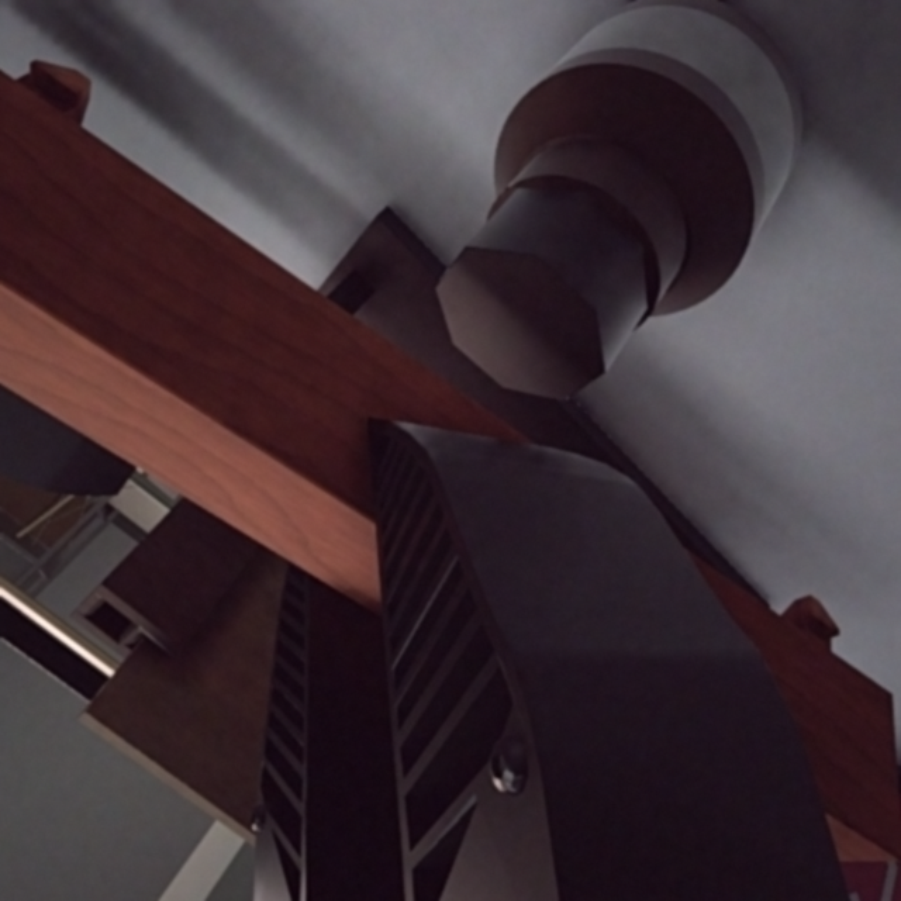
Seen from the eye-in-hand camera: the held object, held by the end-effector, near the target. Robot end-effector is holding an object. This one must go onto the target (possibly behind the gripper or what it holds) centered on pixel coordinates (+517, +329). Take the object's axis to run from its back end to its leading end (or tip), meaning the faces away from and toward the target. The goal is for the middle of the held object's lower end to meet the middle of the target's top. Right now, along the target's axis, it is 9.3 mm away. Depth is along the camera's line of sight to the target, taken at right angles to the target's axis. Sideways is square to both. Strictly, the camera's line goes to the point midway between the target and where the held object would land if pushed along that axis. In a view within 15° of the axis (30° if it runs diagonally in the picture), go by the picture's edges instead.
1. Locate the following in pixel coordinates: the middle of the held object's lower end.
(486,371)
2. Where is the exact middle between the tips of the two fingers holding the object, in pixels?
(428,473)
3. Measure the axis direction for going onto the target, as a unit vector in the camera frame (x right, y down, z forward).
[0.52, -0.70, 0.49]
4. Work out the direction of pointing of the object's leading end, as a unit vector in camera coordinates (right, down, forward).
[0.34, -0.70, 0.63]
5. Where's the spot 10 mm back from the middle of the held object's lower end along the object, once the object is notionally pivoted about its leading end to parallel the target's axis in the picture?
(454,413)
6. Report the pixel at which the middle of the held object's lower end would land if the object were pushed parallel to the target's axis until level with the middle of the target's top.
(514,335)
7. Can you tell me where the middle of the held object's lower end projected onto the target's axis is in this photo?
(489,365)
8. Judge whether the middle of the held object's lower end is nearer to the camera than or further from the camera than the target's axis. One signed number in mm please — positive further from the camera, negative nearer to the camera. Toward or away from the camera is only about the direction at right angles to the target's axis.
1.8
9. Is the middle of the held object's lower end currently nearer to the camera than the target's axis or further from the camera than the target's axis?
Further
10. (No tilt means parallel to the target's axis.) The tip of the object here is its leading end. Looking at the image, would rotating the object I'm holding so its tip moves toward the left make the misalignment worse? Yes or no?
Yes
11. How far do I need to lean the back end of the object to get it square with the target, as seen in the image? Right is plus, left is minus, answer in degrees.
-8°
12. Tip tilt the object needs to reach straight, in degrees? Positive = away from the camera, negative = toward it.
-10°
